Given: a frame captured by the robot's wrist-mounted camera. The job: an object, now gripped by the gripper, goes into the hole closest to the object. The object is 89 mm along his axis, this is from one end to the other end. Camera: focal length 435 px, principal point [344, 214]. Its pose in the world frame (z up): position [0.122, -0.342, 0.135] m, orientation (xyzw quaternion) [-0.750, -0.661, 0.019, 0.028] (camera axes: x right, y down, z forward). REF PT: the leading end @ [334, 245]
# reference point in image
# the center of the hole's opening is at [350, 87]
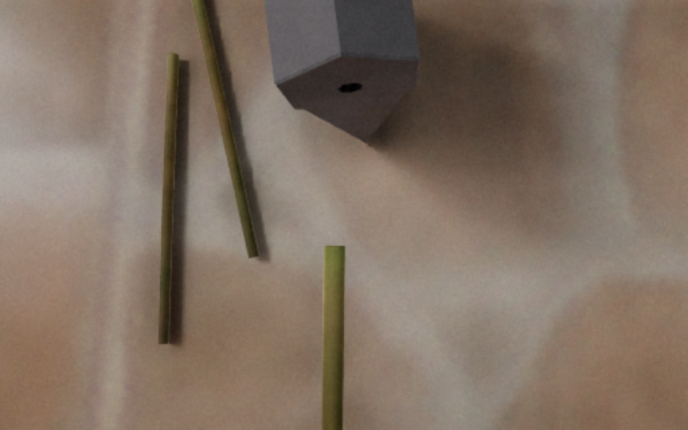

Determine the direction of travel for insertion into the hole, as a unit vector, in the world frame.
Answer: [-1.00, 0.00, 0.00]

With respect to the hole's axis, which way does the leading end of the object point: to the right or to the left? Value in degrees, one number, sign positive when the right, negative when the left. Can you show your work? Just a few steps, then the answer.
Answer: Leading end at [334, 245]
20 mm back along its center line: [332, 357]
If it were straight, that would be at [348, 356]
The difference has a component of 15.7 px to the left
At about 5.58 px/mm, that's 15.7 / 5.58 = 2.8 mm
Its rear end leans asin(2.8 / 20) = 8° that way, so its leading end points to the right
Answer: 8

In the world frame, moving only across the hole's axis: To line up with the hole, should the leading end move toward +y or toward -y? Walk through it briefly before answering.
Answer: Move to the right ≈ 6.8 mm, along [0.00, 1.00, 0.03]
Move away from the viewer ≈ 5.0 mm, along [0.00, 0.03, -1.00]
y: 6.8 × 1.0 + 5.0 × 0.03 = 7.0 mm
Answer: +y

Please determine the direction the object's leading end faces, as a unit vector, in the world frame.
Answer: [-0.99, 0.14, -0.01]

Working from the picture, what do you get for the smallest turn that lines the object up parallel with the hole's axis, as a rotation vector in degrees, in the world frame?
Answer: [0, 1, 8]

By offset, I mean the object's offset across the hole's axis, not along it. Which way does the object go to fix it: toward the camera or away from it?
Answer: Away from the camera, 5.0 mm.

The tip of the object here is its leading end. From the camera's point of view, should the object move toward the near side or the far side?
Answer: Toward the far side.

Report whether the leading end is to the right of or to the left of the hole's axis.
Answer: left

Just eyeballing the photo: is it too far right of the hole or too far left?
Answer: It's too far left.
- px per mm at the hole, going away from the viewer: 1.8
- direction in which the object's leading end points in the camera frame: [0.01, -1.00, 0.08]
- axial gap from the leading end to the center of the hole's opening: 30.5 mm
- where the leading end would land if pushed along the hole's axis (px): [314, 83]
